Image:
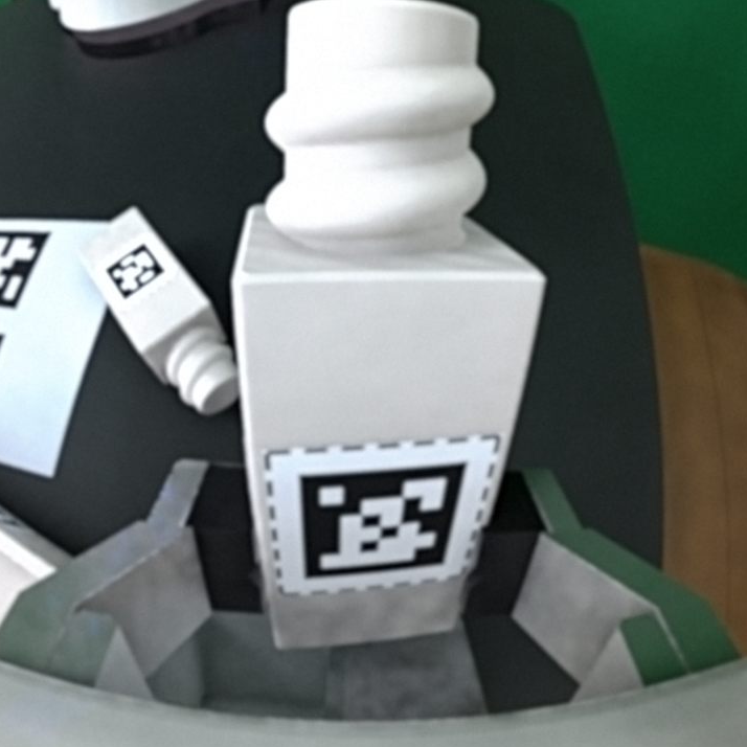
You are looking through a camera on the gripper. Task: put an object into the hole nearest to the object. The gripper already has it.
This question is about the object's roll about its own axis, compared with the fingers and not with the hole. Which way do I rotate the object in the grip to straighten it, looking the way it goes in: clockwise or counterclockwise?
clockwise
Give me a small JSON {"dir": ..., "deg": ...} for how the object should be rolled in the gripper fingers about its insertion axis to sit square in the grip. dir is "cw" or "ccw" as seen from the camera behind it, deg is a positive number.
{"dir": "cw", "deg": 8}
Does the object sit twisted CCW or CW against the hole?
It sits twisted 10° CCW.
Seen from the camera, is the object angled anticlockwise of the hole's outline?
Yes
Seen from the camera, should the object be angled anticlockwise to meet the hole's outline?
No
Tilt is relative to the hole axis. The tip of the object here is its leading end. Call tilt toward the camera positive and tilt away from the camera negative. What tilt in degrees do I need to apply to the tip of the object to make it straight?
+20°
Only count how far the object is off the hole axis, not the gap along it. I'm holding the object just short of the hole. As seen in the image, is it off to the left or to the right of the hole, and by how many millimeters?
To the right, 20.8 mm
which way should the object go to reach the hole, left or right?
left
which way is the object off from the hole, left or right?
right
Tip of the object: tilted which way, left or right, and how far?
3° to the right
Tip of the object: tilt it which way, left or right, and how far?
3° to the left
